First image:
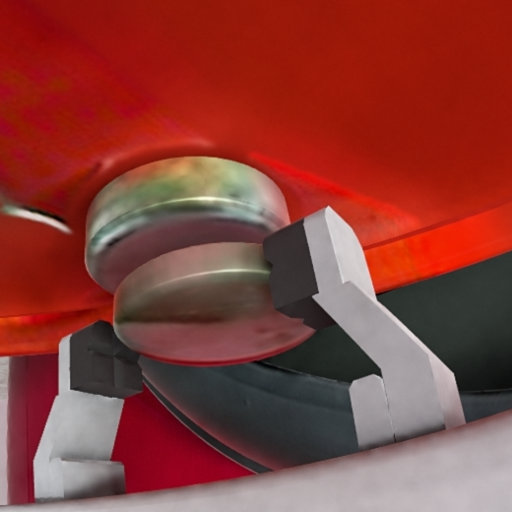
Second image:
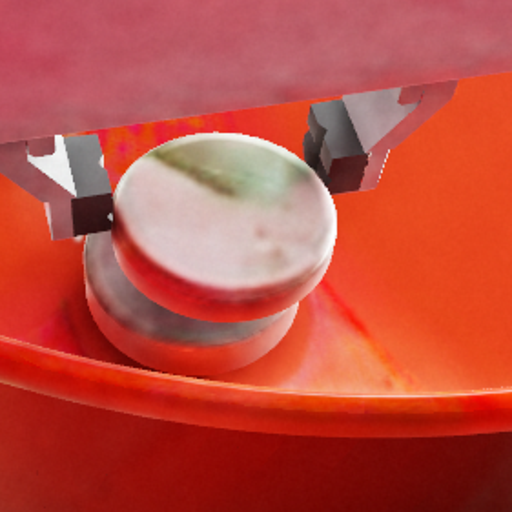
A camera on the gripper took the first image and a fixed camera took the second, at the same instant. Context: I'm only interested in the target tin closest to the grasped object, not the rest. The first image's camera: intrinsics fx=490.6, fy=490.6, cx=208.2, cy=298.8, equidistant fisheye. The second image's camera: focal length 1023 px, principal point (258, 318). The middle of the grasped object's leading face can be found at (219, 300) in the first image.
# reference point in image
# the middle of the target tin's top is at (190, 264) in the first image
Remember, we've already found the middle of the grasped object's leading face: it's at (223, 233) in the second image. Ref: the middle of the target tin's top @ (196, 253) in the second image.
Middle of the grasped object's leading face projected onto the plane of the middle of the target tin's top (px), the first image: (214, 261)
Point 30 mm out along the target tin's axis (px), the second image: (201, 177)
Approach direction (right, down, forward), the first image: [-0.10, -0.90, 0.43]
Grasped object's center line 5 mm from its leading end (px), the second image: (224, 220)
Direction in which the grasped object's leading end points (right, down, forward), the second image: [-0.08, 0.57, 0.82]

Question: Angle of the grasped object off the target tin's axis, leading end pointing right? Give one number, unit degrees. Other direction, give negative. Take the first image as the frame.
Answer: 1

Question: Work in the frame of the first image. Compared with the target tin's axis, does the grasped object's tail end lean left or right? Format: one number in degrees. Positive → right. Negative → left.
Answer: -1

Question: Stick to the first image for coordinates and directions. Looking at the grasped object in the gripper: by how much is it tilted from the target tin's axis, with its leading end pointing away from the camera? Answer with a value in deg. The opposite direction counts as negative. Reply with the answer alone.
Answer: 2

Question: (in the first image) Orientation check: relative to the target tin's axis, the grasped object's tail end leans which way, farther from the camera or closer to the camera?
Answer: Closer
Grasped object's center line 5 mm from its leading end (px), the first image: (220, 317)
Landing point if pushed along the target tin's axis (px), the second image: (220, 260)

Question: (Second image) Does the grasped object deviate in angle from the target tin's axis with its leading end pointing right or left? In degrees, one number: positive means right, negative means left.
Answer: 1

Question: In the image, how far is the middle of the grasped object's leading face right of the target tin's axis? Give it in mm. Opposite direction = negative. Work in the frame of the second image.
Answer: 6.2

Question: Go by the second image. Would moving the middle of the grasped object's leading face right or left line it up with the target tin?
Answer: Left
